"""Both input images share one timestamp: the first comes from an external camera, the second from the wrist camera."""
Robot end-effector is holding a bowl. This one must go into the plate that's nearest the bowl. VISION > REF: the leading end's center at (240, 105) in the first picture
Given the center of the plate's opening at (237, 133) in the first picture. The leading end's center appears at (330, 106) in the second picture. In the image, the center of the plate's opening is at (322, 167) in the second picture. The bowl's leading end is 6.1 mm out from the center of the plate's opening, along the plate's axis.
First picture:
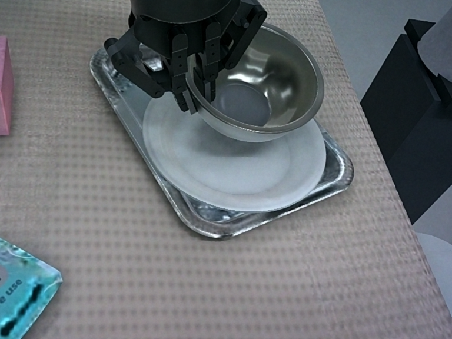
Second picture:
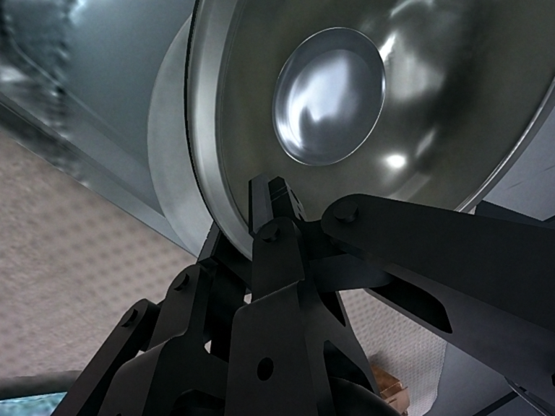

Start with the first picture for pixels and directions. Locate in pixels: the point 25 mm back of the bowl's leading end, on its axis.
(247, 90)
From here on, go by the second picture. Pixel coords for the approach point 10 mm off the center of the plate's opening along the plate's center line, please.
(330, 172)
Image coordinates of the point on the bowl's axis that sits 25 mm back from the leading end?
(360, 117)
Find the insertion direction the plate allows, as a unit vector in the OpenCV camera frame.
[-0.29, -0.41, 0.86]
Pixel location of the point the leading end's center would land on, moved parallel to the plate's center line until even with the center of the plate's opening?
(324, 106)
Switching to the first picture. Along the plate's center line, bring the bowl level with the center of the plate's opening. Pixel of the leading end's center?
(239, 110)
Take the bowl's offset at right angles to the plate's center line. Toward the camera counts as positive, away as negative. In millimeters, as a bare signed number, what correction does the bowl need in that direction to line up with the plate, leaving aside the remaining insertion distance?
32.8
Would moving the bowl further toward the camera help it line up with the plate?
Yes
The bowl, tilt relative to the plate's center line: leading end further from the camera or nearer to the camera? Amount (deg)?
Further, 8.2 deg
